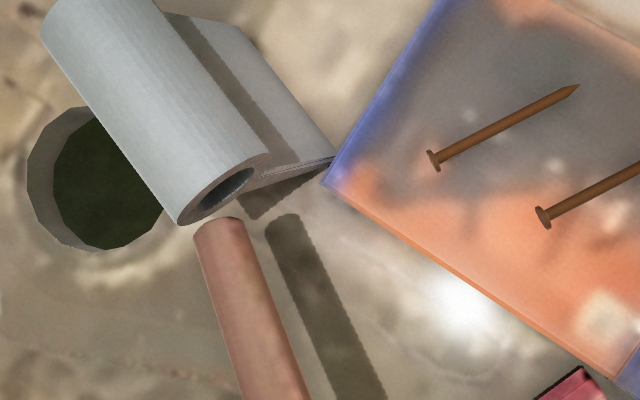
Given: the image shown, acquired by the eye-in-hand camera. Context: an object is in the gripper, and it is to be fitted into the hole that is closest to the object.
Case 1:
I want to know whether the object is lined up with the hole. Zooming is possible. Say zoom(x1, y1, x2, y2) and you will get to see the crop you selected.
zoom(100, 60, 440, 400)
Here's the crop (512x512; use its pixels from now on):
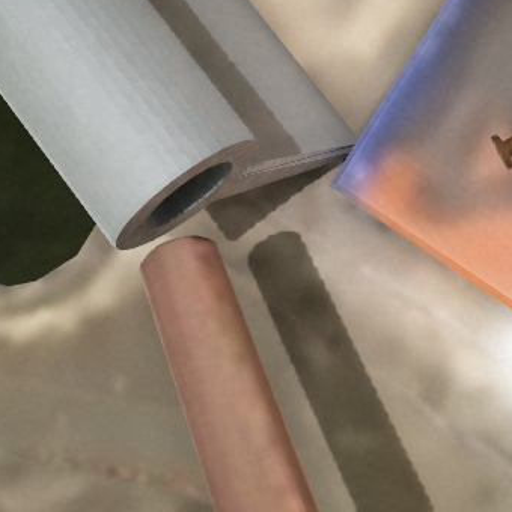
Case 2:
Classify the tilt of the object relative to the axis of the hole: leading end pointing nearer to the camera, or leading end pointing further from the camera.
further
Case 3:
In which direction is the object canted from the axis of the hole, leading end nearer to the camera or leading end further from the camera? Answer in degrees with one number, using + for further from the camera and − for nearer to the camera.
14
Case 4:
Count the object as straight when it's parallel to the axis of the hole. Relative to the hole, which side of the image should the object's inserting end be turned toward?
Left
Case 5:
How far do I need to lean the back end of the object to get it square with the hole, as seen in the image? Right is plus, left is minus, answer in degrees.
16°
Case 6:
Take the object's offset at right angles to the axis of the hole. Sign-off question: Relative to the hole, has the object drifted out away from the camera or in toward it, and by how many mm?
Out away from the camera, 1.8 mm
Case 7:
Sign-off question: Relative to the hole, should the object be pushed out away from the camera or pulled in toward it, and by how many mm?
In toward the camera, 1.8 mm
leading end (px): (176, 251)
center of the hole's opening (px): (189, 195)
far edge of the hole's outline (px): (195, 205)
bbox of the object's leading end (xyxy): [136, 230, 214, 271]
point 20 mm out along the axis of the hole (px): (289, 327)
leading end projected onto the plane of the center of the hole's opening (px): (156, 224)
